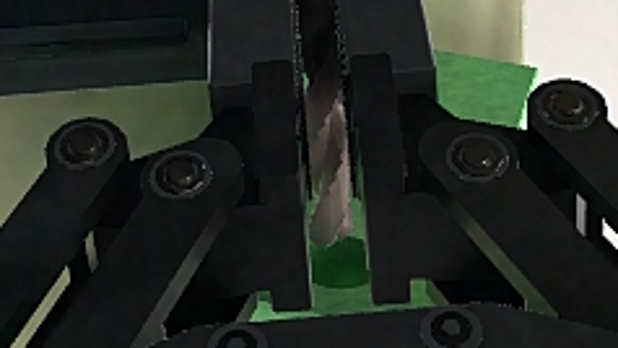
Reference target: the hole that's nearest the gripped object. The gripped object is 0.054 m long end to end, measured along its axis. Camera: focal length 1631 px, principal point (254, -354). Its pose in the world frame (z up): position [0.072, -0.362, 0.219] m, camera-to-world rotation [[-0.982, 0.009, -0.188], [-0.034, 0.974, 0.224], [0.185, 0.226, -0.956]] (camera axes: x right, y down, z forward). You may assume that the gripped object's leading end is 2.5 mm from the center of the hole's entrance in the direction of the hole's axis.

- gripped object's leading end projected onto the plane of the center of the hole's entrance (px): (331, 261)
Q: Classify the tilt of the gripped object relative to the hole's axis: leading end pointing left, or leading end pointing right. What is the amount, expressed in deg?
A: right, 5°
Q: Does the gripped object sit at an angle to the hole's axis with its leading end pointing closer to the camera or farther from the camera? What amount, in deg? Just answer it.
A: farther, 9°
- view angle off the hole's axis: 57°
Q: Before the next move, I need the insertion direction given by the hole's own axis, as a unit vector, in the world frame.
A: [0.00, 1.00, 0.00]
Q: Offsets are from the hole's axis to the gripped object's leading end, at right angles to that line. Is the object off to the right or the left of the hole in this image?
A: The left
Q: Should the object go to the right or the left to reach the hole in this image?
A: The right
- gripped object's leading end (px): (332, 242)
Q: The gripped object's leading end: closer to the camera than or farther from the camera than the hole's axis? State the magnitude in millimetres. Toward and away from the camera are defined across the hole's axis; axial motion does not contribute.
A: closer, 0.3 mm
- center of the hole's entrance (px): (337, 260)
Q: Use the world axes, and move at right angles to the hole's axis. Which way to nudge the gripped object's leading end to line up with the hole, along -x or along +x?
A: -x
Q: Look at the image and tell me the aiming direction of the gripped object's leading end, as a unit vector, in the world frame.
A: [-0.13, 0.98, -0.12]
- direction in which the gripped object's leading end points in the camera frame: [0.07, 0.93, 0.36]
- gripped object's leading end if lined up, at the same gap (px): (338, 241)
